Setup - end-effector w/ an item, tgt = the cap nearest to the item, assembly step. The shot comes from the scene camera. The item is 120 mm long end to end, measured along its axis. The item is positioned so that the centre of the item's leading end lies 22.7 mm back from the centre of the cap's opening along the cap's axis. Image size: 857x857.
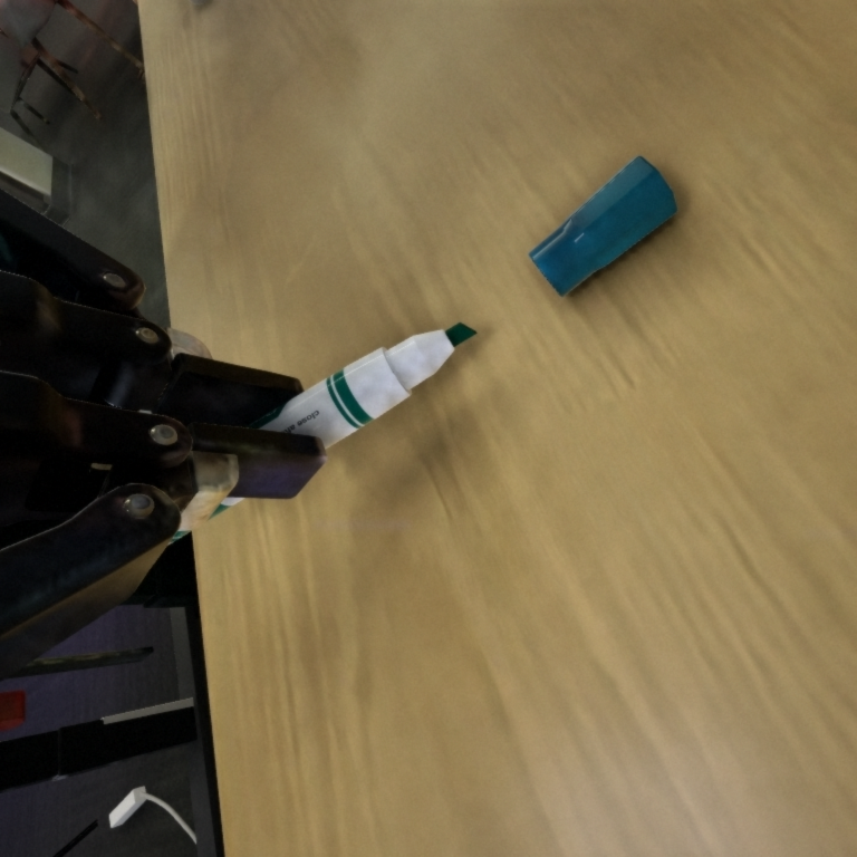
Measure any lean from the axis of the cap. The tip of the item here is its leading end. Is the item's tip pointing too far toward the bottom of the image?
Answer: Yes
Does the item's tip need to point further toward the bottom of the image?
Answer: No
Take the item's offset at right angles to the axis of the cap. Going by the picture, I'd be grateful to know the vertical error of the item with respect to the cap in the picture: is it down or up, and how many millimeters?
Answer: Up, 1 mm
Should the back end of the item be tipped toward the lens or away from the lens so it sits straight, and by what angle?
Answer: Away from the lens, 8°
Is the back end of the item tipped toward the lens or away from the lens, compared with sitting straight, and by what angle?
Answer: Toward the lens, 8°
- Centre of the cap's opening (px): [544, 276]
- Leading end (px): [474, 327]
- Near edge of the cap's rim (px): [545, 276]
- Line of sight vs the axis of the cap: 89 degrees
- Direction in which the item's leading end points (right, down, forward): [0.85, -0.49, -0.17]
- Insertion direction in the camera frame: [0.75, -0.58, -0.33]
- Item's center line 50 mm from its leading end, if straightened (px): [348, 433]
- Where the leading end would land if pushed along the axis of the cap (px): [541, 271]
